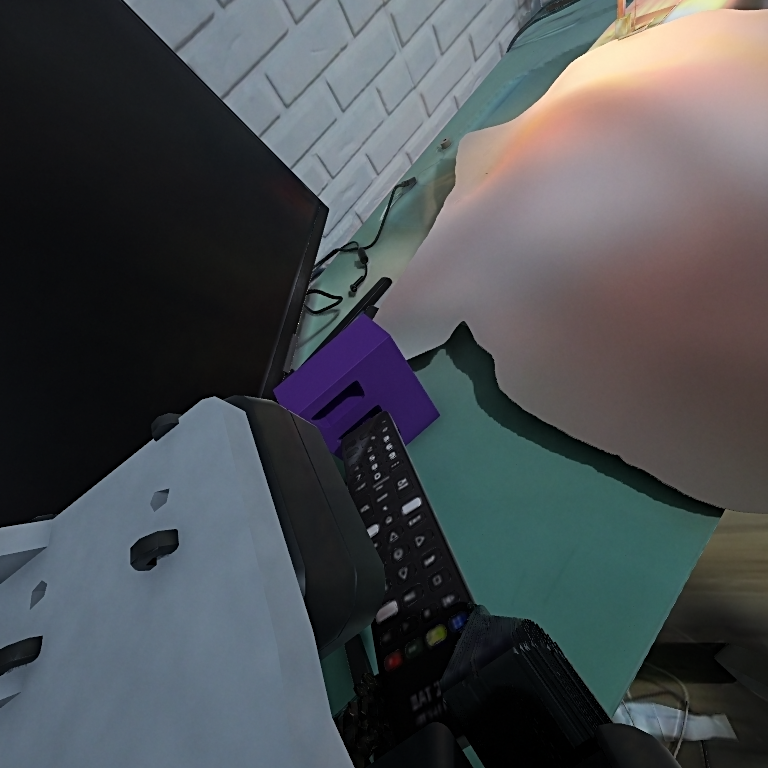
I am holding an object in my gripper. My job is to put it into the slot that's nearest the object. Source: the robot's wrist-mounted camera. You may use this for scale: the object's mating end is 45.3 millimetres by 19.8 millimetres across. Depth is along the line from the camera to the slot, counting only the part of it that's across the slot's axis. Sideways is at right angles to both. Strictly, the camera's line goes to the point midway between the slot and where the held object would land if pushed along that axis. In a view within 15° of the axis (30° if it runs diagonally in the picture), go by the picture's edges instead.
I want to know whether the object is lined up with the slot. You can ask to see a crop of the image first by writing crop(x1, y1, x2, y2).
crop(270, 300, 570, 600)
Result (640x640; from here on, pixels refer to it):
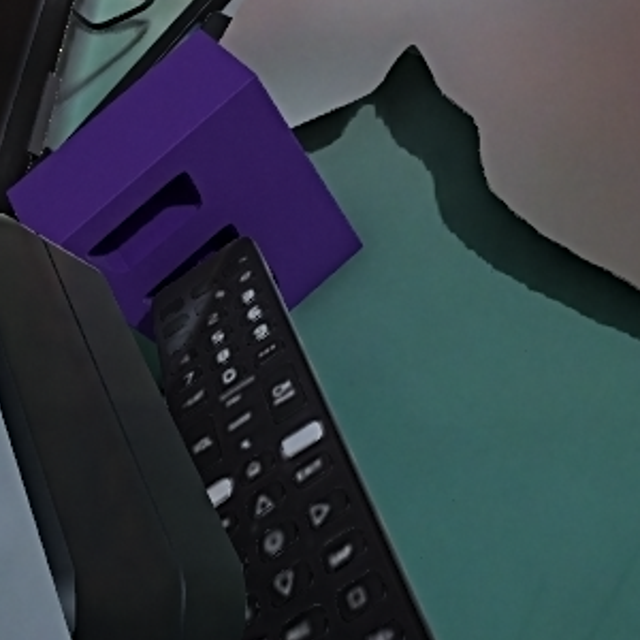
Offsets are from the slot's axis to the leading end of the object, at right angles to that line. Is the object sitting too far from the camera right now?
No
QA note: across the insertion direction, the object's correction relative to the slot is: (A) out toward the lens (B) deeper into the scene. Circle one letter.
B
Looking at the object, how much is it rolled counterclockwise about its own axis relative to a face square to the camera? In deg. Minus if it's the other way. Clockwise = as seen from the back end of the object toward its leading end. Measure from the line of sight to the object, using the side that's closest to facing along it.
+20.2
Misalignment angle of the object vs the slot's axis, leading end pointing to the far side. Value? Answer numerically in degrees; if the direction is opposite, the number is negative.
+15.2
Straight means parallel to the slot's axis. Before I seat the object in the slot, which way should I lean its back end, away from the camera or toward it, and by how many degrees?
Away from the camera, by 15.2 degrees.
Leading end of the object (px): (210, 278)
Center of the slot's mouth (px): (198, 272)
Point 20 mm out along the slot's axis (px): (221, 304)
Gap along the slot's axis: 15.2 mm
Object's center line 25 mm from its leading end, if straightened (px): (243, 323)
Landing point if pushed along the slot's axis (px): (192, 254)
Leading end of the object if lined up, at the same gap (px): (215, 296)
